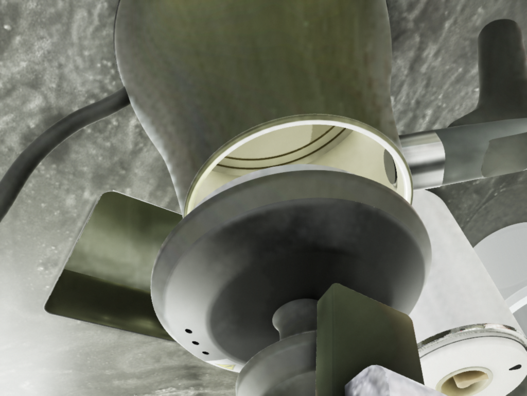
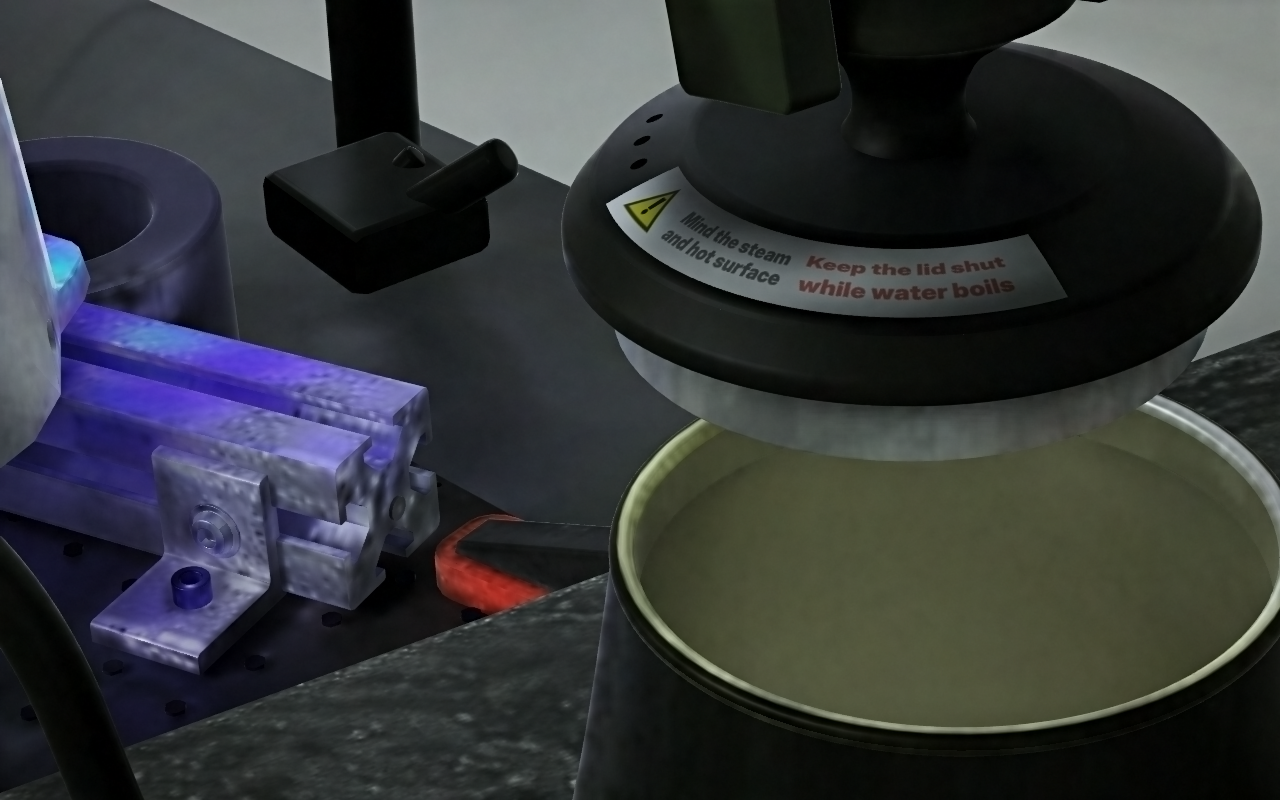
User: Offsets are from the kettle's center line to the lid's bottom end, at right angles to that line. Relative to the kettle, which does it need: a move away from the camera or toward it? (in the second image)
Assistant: toward

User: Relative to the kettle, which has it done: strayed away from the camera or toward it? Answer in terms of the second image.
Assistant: away

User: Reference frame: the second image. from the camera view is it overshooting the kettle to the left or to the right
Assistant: to the left

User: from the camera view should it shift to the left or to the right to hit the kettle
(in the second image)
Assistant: to the right
